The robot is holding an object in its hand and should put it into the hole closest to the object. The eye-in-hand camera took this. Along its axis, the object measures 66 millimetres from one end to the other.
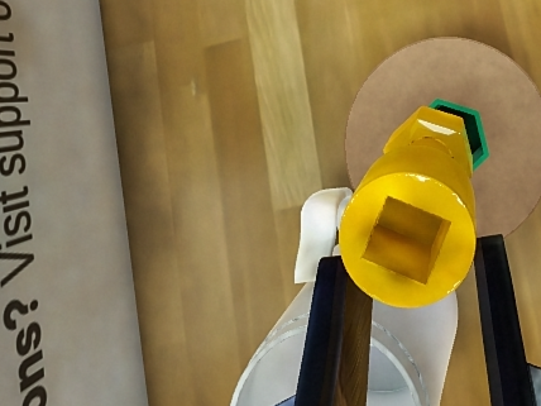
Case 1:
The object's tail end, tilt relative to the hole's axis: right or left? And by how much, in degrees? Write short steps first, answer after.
Leading end at (432, 145)
50 mm back along its center line: (416, 208)
If it were straight, that would be at (409, 172)
The difference has a component of 6.4 px right
At about 4.11 px/mm, that's 6.4 / 4.11 = 1.6 mm
Its tail end leans asin(1.6 / 50) = 2° that way, so its leading end points left
Answer: right, 2 deg

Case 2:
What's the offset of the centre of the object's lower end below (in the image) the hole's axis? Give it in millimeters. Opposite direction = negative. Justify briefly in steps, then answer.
Leading end at (432, 145), hole at (446, 142)
Gap along the axis ≈ 25.9 mm
Pushed straight in, it lands at (439, 137)
Its miss has a component of 4.6 px up in the image
Scale that way ≈ 2.6 px/mm
Offset = 4.6 / 2.6 = 1.8 mm
Answer: -1.8

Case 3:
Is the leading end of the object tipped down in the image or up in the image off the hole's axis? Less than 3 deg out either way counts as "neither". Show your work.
Leading end at (432, 145)
50 mm back along its center line: (416, 208)
If it were straight, that would be at (409, 172)
The difference has a component of 36.8 px down in the image
At about 4.34 px/mm, that's 36.8 / 4.34 = 8.5 mm
Its tail end leans asin(8.5 / 50) = 10° that way, so its leading end points up in the image
Answer: up
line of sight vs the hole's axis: 8 deg
